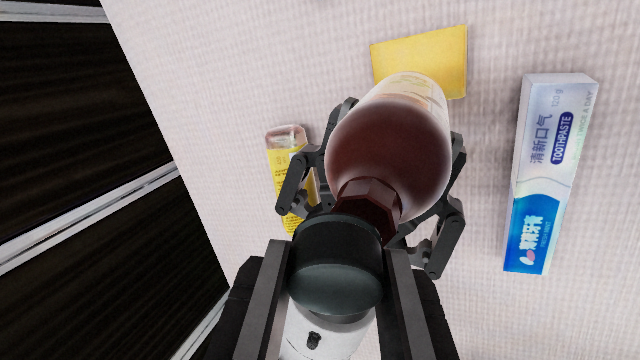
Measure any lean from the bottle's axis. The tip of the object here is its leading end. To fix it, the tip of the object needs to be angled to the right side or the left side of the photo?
It needs to be angled to the right side.

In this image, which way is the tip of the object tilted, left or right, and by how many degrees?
Left, 17 degrees

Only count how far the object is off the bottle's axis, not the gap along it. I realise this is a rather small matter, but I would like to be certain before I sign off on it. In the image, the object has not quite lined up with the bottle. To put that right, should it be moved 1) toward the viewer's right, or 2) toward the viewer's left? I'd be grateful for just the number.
1

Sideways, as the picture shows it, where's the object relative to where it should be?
Too far left

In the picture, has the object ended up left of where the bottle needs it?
Yes

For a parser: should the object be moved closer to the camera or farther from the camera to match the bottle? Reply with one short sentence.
It should be moved closer to the camera.

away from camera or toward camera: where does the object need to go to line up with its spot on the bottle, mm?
toward camera, 5.5 mm

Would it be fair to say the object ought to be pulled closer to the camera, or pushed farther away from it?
pulled

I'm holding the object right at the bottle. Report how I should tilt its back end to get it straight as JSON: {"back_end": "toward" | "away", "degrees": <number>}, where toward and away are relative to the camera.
{"back_end": "toward", "degrees": 8}

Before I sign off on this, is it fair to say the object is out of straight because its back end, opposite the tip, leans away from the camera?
Yes
